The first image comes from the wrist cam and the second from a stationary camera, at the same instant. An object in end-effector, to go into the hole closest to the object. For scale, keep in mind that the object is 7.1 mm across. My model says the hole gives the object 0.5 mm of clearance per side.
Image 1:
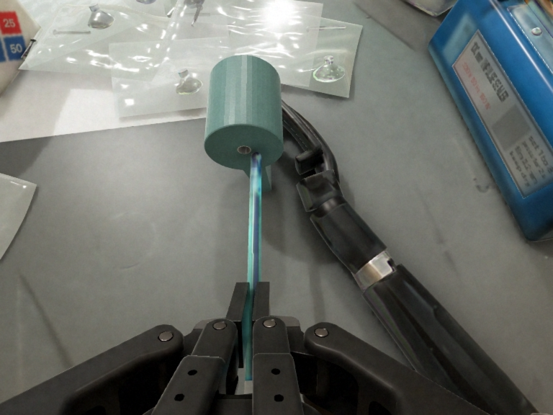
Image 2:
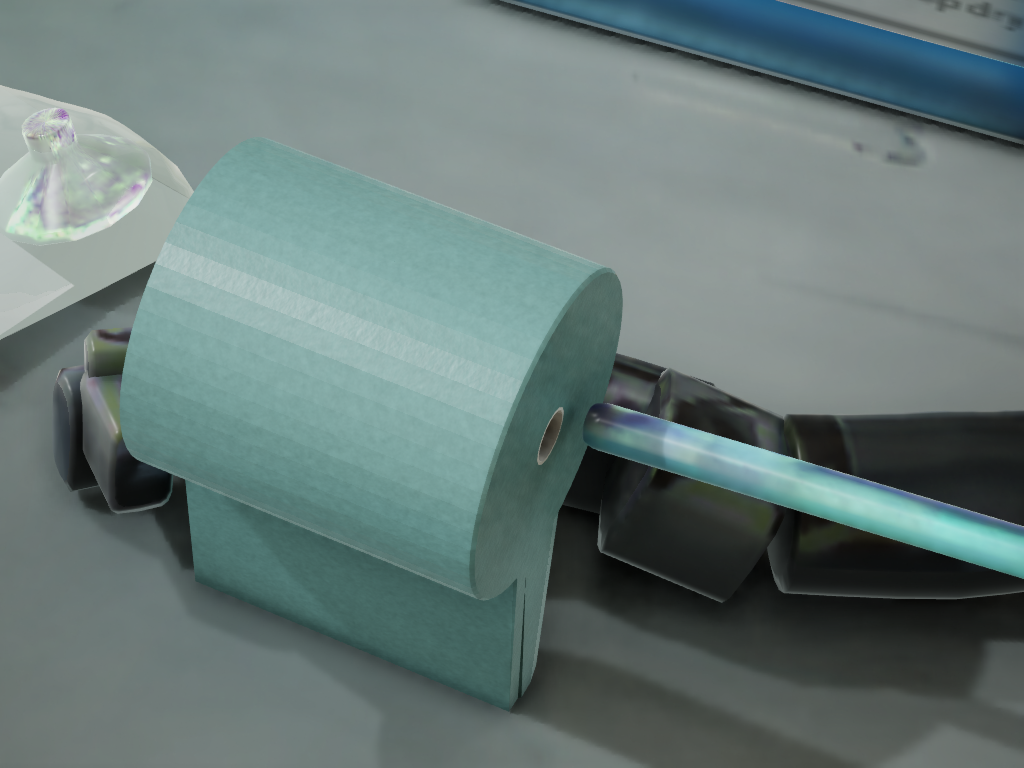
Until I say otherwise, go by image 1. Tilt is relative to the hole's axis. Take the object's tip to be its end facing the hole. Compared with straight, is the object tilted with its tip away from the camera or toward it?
It's tilted with its tip away from the camera.

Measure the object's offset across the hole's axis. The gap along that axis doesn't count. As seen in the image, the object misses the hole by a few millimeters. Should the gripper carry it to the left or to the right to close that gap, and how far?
To the left, 7.9 mm

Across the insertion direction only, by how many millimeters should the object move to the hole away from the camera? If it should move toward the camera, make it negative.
-0.8 mm

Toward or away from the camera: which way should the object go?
Toward the camera

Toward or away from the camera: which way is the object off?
Away from the camera
